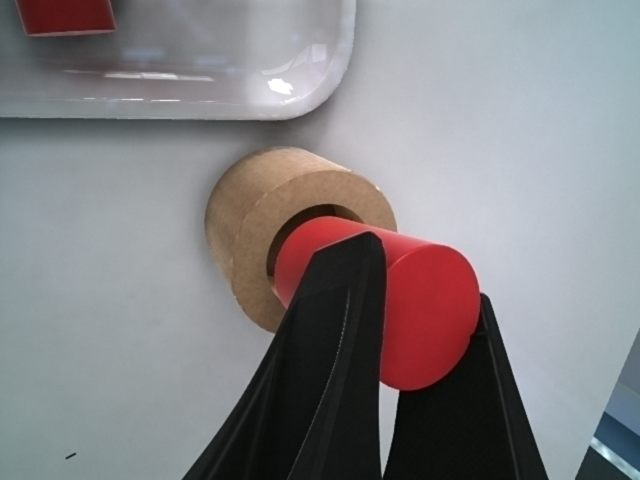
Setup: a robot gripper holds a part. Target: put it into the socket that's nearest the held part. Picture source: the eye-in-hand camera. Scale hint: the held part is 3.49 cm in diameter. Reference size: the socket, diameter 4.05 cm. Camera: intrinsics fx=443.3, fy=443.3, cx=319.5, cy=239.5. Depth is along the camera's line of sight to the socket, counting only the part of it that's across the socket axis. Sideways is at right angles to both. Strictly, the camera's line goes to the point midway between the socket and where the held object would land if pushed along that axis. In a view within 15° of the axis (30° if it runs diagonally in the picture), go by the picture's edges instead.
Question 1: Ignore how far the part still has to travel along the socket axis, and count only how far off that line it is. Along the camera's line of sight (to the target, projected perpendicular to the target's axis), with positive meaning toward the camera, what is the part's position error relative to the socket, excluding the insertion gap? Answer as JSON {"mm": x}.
{"mm": 5}
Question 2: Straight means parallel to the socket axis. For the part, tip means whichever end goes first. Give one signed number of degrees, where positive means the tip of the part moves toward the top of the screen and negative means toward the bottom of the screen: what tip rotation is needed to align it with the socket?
9
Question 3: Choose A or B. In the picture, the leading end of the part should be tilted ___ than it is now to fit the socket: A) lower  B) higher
B
